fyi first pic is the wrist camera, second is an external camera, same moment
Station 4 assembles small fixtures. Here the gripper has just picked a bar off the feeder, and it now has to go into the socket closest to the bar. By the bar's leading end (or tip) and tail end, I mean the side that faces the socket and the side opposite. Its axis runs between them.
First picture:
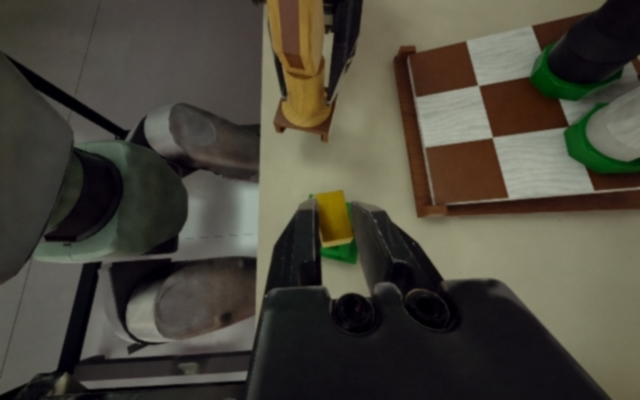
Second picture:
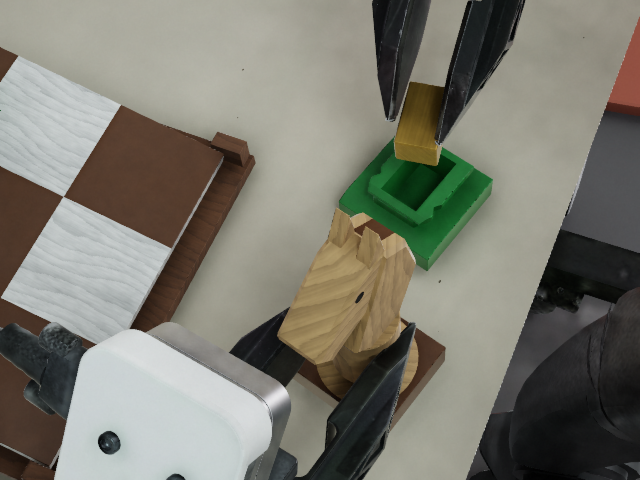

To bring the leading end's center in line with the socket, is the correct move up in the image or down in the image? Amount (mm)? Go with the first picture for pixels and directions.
0 mm
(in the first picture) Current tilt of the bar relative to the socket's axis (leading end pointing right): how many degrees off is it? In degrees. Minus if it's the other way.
1
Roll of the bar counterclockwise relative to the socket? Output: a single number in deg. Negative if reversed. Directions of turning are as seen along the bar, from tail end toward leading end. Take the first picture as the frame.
23
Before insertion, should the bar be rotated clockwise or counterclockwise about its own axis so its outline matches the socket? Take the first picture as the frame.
clockwise
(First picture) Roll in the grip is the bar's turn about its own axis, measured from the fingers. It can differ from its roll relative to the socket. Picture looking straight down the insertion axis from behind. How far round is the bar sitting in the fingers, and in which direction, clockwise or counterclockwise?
8° counterclockwise
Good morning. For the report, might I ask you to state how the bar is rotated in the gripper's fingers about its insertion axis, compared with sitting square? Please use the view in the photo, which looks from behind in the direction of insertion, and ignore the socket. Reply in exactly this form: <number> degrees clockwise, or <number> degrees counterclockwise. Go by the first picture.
8 degrees counterclockwise
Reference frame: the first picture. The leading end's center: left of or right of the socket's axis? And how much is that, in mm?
left, 2 mm
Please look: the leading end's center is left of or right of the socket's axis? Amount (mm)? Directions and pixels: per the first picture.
left, 2 mm
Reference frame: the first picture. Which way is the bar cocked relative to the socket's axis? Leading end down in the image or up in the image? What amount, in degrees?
down, 7°
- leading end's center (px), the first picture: (331, 222)
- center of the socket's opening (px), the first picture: (331, 228)
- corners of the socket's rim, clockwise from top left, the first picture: (323, 207), (347, 212), (340, 251), (315, 245)
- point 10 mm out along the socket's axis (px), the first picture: (332, 227)
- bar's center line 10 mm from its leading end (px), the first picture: (332, 217)
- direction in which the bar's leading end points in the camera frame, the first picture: [0.01, 0.37, 0.93]
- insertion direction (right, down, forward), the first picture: [0.00, 0.25, 0.97]
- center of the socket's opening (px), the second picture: (418, 176)
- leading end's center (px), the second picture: (424, 132)
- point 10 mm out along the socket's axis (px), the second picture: (419, 162)
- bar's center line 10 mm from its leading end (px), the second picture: (423, 120)
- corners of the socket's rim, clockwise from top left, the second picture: (421, 141), (457, 163), (415, 211), (380, 188)
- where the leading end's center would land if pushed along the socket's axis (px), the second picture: (422, 177)
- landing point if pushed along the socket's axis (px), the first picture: (329, 229)
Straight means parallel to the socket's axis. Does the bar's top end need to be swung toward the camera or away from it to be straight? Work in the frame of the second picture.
The top end needs to be swung away from the camera.
